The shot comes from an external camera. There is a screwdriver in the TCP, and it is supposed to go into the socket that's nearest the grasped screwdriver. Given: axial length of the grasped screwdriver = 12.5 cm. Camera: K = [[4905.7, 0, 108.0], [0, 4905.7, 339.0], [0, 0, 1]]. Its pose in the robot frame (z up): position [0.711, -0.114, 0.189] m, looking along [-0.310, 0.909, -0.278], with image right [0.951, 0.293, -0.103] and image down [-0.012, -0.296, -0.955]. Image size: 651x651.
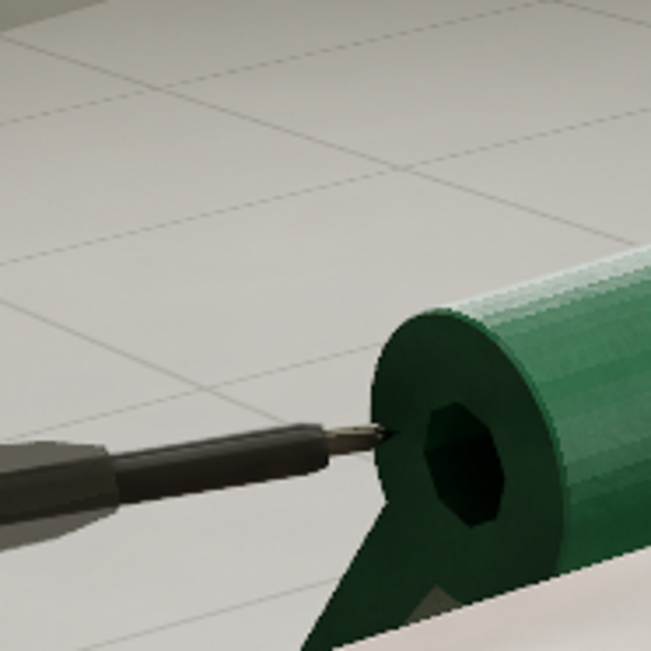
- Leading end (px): [399, 431]
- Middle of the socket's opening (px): [464, 464]
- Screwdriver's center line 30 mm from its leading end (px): [109, 479]
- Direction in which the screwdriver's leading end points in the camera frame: [0.97, -0.16, 0.17]
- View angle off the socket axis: 56 degrees
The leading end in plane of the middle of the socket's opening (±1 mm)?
Yes
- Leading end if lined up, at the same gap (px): [461, 465]
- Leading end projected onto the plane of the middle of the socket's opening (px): [402, 430]
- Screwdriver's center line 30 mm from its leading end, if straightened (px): [155, 507]
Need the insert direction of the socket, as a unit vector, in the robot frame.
[0.63, 0.78, 0.00]
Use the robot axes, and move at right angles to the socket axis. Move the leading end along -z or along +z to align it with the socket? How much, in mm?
-z, 1.6 mm
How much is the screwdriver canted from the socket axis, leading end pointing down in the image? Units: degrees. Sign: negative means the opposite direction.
8
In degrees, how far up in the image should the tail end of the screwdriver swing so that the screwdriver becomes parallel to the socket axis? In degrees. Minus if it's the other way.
-8
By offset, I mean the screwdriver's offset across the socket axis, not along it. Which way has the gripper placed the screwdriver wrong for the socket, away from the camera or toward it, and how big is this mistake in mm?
Away from the camera, 8.5 mm.
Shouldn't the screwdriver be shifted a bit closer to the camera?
Yes
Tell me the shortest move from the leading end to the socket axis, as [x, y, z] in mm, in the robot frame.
[7.6, -6.1, -1.6]
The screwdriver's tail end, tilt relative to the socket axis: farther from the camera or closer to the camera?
Farther
